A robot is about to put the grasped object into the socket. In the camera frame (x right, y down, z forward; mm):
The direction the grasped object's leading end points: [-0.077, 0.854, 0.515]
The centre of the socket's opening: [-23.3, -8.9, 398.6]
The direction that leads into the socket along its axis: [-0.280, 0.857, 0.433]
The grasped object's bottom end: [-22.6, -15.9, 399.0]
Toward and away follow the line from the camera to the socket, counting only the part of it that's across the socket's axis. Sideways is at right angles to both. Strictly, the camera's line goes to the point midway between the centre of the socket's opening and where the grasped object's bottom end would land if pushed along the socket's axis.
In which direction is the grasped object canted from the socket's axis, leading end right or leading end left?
right
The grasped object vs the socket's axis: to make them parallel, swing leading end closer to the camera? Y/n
yes
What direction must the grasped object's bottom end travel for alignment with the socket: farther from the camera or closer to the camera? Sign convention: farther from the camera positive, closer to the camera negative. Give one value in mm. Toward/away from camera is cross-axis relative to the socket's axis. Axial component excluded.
-3.5
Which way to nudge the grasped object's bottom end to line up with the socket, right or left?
right
